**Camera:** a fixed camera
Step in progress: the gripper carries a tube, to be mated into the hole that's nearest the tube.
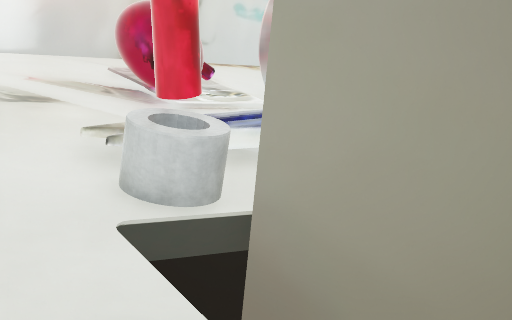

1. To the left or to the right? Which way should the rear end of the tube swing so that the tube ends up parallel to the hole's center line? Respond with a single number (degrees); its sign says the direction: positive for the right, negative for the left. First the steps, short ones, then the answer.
Leading end at (178,95)
20 mm back along its center line: (178,27)
If it were straight, that would be at (187,27)
The difference has a component of 8.8 px to the left
At about 3.54 px/mm, that's 8.8 / 3.54 = 2.5 mm
Its rear end leans asin(2.5 / 20) = 7° that way, so its leading end points to the right
Final answer: 7
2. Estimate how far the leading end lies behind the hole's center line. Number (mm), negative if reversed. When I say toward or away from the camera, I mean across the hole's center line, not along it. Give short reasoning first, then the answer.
Leading end at (178,95), hole at (179,121)
Gap along the axis ≈ 6.9 mm
Pushed straight in, it lands at (175,118)
Its miss has a component of 2.3 px away from the viewer
Scale that way ≈ 0.8 px/mm
Offset = 2.3 / 0.8 = 2.9 mm
Final answer: 2.9
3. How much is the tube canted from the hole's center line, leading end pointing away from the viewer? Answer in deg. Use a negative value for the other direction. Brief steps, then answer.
If it were straight, the tube would be seen about 78° from end-on
It's seen about 75° from end-on
Its rear end leans 78 - 75 = 3° toward the viewer, so its leading end points away from the viewer
Final answer: 3
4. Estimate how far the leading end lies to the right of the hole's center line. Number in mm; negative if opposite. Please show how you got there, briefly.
Leading end at (178,95), hole at (179,121)
Gap along the axis ≈ 6.9 mm
Pushed straight in, it lands at (175,118)
Its miss has a component of 3.6 px to the left
Scale that way ≈ 3.42 px/mm
Offset = 3.6 / 3.42 = 1.1 mm
Final answer: -1.1
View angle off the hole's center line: 76 deg
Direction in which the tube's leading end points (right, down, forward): [-0.04, 0.94, 0.34]
